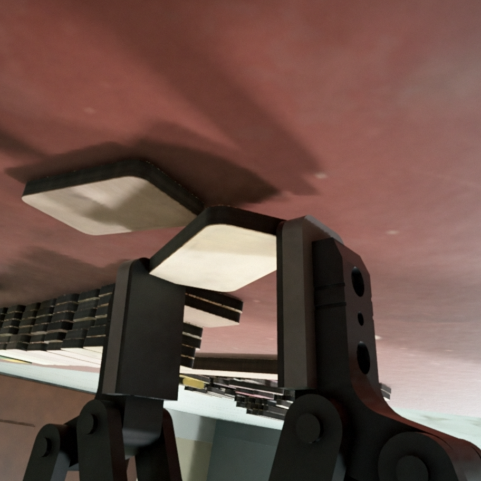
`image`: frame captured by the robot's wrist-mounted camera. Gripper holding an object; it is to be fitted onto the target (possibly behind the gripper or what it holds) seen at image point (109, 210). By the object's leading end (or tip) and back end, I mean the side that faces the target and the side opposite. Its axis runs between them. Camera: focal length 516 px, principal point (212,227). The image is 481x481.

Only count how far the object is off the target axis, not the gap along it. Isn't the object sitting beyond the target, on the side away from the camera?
No

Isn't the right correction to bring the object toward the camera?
No

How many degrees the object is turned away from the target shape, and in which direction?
30° counterclockwise

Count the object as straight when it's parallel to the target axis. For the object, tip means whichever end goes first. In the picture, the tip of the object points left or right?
left

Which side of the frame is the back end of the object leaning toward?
Right

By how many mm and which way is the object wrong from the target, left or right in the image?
32.3 mm right

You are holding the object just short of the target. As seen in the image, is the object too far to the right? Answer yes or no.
Yes

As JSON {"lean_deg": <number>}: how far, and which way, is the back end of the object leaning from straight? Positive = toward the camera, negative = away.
{"lean_deg": 3}

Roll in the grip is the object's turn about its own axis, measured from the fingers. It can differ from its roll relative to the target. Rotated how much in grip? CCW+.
+26°
